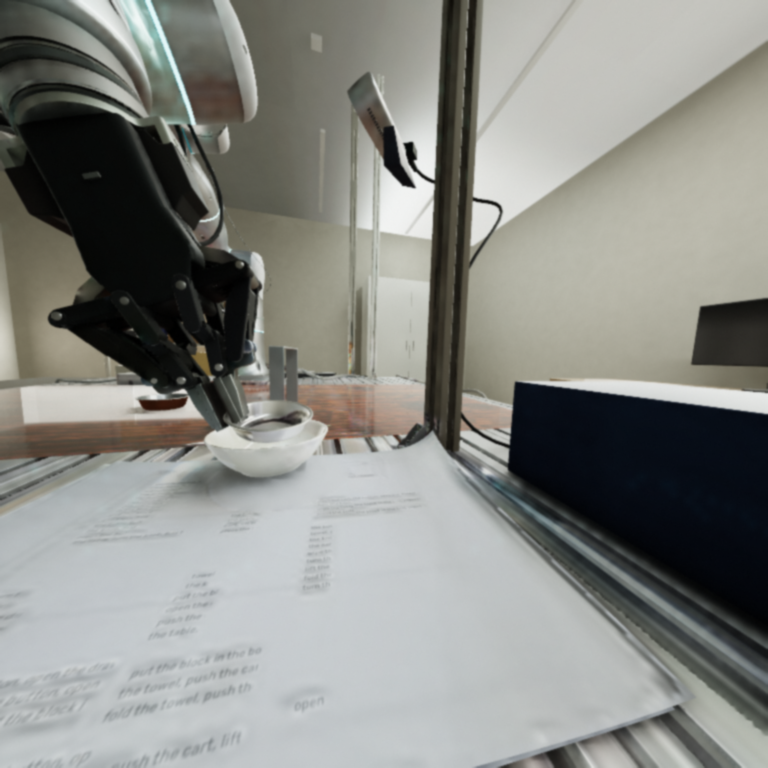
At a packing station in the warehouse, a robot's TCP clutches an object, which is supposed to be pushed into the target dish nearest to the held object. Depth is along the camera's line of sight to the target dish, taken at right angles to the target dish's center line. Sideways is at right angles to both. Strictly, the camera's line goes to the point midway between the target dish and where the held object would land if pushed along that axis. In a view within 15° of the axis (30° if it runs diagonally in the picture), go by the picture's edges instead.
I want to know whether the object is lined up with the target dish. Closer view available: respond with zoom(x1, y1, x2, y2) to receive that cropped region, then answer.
zoom(110, 310, 400, 600)
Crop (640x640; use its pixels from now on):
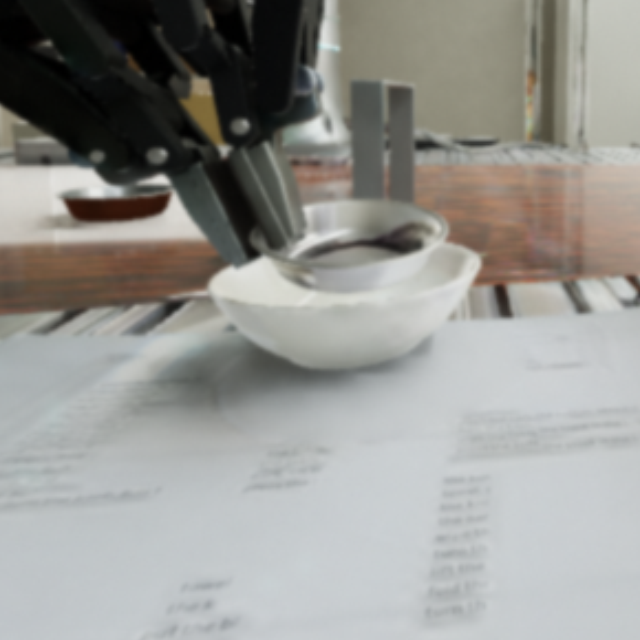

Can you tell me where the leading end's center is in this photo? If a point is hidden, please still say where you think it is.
(355, 266)

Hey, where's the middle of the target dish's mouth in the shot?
(356, 267)

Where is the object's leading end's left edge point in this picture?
(283, 271)

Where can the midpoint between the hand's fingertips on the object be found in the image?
(272, 251)

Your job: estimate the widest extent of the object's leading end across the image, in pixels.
140

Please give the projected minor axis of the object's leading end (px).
55

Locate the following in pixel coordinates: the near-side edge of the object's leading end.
(356, 296)

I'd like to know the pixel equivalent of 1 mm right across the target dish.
2.6

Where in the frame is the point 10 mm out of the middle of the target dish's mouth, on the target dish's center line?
(355, 243)

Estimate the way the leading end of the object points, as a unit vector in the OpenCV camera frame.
[-0.12, 0.96, 0.25]

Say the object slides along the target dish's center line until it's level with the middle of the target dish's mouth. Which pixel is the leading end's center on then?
(356, 286)

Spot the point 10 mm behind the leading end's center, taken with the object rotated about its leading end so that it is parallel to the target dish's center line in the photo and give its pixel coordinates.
(355, 239)

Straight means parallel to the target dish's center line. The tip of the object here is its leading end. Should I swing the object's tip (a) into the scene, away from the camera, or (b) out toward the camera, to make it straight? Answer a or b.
b

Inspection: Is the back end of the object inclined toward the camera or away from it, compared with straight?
The back end is inclined 10° toward the camera.

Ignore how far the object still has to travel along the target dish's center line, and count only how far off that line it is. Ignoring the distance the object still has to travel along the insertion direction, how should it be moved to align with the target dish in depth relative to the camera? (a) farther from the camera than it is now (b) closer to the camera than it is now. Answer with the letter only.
a

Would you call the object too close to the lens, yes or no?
Yes

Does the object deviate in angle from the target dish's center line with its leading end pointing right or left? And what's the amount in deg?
1 deg left
